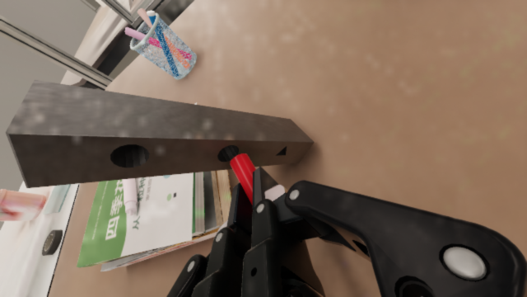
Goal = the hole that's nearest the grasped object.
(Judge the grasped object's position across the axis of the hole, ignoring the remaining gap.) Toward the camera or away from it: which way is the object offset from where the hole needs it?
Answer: Away
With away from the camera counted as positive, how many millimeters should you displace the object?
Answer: -3.2 mm
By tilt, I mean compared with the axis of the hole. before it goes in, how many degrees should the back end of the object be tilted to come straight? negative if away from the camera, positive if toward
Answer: +11°
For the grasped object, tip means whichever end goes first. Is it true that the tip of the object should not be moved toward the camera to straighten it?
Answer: Yes
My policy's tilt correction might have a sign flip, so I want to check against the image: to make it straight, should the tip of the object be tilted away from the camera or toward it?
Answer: The tip should be tilted away from the camera.
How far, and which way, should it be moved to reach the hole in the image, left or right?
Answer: 4.6 mm left
